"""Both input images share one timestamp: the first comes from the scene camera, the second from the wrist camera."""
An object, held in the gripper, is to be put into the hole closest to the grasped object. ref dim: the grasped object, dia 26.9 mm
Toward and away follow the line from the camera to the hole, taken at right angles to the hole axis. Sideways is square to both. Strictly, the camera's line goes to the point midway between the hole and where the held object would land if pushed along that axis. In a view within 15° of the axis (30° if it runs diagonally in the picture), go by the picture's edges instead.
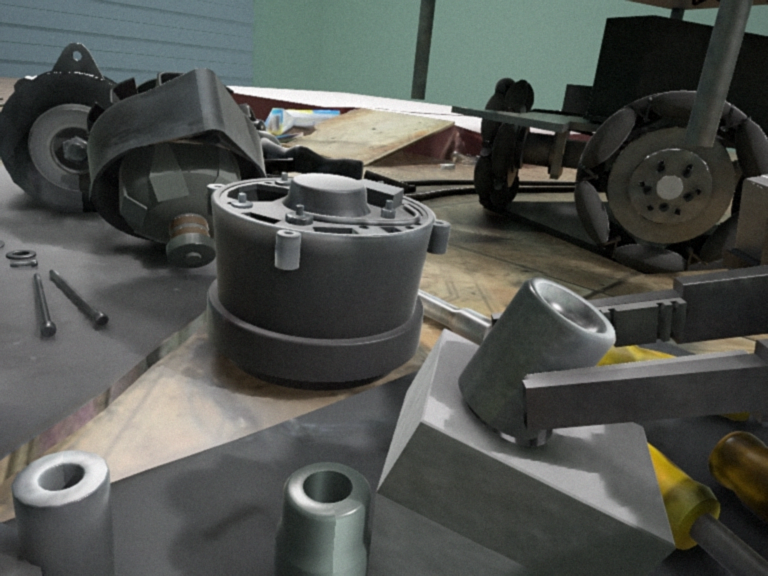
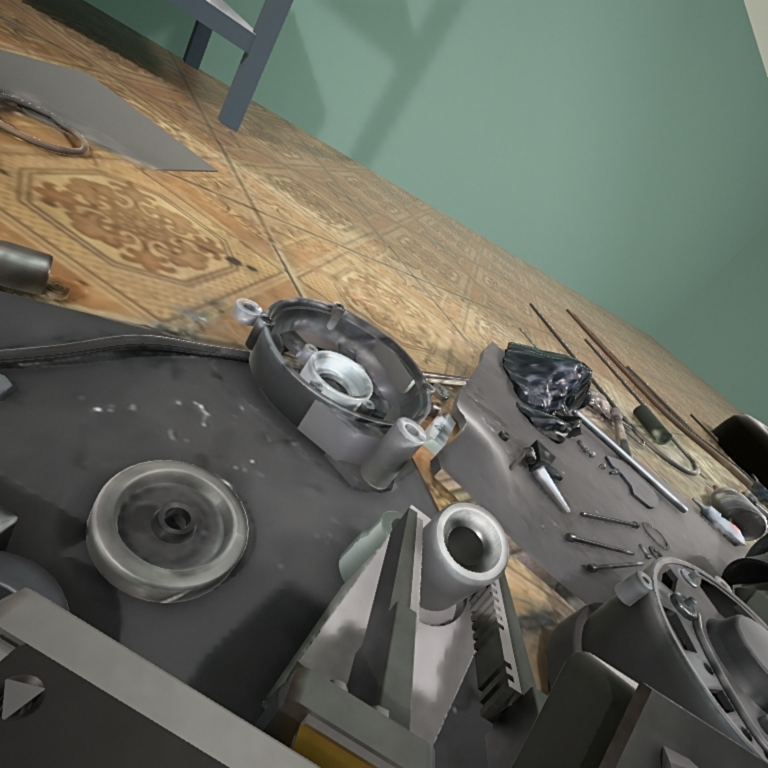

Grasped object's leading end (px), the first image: (499, 402)
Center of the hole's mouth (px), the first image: (507, 405)
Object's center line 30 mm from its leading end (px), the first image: (561, 321)
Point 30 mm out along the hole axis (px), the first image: (563, 326)
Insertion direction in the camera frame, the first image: [-0.39, 0.78, 0.48]
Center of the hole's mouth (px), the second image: (431, 584)
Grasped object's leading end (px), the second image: (431, 572)
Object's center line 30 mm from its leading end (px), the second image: (466, 544)
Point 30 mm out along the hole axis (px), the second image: (463, 550)
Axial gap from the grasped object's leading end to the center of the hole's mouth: 1.4 mm
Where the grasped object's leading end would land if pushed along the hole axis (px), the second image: (429, 573)
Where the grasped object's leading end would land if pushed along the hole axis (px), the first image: (497, 405)
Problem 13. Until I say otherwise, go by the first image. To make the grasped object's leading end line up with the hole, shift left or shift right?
Right
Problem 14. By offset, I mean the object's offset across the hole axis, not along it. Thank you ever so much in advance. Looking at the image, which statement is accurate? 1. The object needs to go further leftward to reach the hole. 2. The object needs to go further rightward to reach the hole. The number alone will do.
2
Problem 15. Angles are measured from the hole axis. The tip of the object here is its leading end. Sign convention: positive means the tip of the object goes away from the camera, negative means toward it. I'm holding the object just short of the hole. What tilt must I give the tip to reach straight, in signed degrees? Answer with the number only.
5
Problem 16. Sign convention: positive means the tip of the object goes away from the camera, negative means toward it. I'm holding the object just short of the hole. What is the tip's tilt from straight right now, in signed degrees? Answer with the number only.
-5
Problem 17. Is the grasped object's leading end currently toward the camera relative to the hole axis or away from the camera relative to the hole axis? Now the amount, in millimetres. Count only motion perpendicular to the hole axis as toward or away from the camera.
Toward, 3.2 mm
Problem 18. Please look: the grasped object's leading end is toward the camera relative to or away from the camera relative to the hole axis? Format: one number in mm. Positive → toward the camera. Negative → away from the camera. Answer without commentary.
+3.2
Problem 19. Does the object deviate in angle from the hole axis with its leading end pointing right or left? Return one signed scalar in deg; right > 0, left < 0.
-1
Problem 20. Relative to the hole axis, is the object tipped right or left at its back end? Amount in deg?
Right, 1°
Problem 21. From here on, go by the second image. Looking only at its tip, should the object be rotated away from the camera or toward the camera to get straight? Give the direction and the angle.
Toward the camera, 2°
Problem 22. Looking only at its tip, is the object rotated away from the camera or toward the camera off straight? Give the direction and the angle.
Away from the camera, 2°
